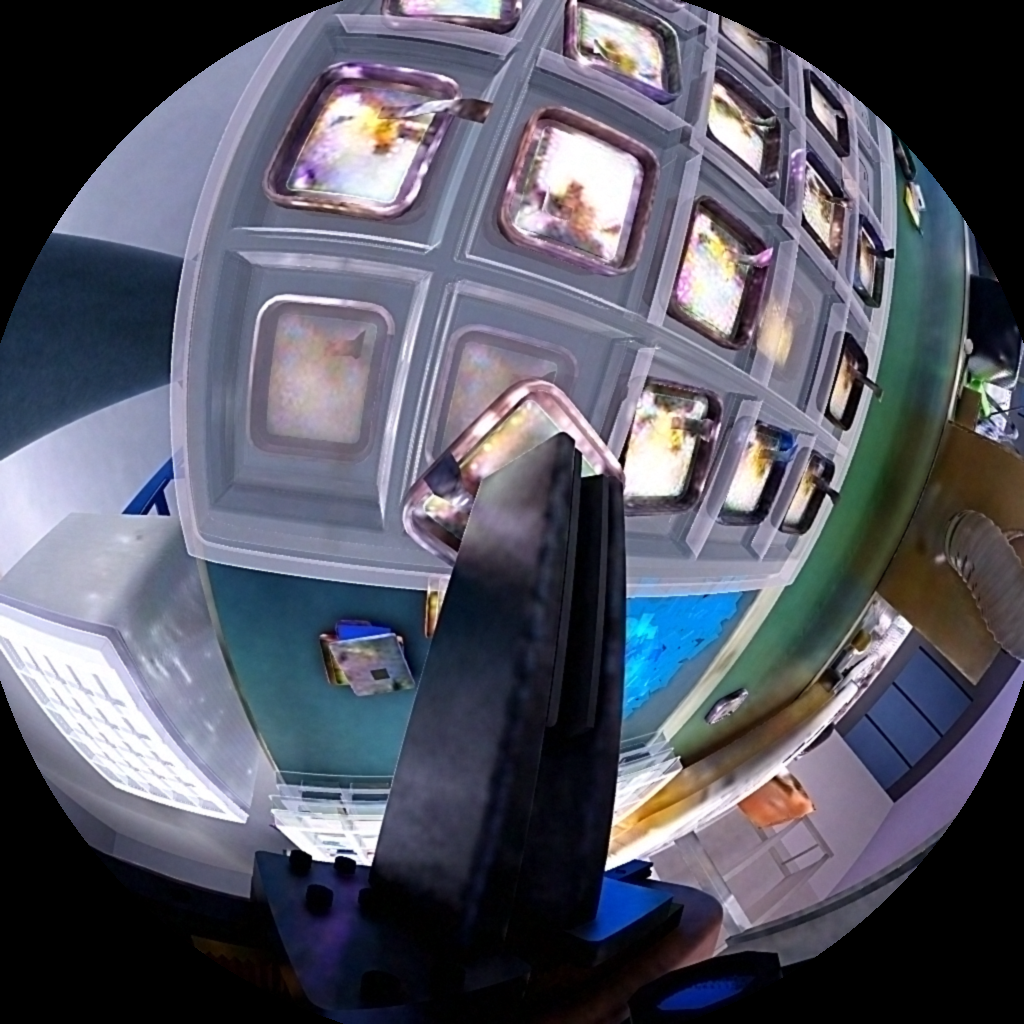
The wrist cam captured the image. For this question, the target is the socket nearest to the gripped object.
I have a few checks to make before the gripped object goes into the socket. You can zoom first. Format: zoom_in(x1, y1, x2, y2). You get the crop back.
zoom_in(300, 200, 850, 750)
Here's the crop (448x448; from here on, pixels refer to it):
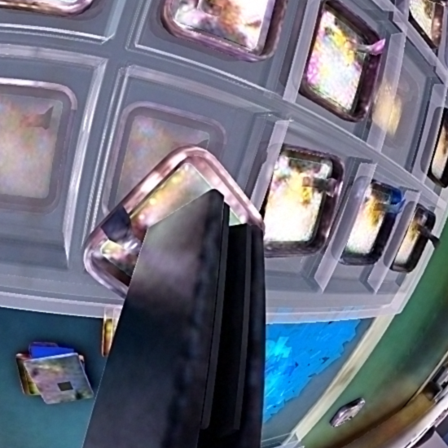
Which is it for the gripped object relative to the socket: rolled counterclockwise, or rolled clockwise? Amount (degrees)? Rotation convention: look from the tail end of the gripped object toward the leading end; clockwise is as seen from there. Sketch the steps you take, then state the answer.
Across its leading end, its midline runs from (122, 284) to (227, 181)
Matched to the socket, that would run from (155, 296) to (194, 161)
So it's rolled about 32° clockwise
Final answer: clockwise, 32 degrees
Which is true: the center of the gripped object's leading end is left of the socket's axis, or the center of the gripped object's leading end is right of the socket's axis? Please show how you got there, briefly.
Leading end at (173, 234), socket at (181, 188)
Gap along the axis ≈ 5.1 mm
Pushed straight in, it lands at (168, 227)
Its miss has a component of 12.5 px left
Scale that way ≈ 3.11 px/mm
Offset = 12.5 / 3.11 = 4.0 mm
Final answer: left
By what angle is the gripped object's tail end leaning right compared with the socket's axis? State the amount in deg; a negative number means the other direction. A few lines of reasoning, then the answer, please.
Leading end at (173, 234)
10 mm back along its center line: (183, 248)
If it were straight, that would be at (183, 248)
The difference has a component of 0.5 px right
At about 3.51 px/mm, that's 0.5 / 3.51 = 0.1 mm
Its tail end leans asin(0.1 / 10) = 1° that way, so its leading end points left
Final answer: +1
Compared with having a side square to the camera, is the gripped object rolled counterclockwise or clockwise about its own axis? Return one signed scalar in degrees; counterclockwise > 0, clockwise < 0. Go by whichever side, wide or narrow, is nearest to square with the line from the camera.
+10
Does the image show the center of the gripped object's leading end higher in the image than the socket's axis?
no
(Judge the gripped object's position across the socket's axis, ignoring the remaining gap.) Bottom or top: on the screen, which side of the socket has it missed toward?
bottom
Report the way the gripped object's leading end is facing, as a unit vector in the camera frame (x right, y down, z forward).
[-0.28, -0.46, 0.84]
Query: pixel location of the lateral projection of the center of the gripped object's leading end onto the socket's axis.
(186, 192)
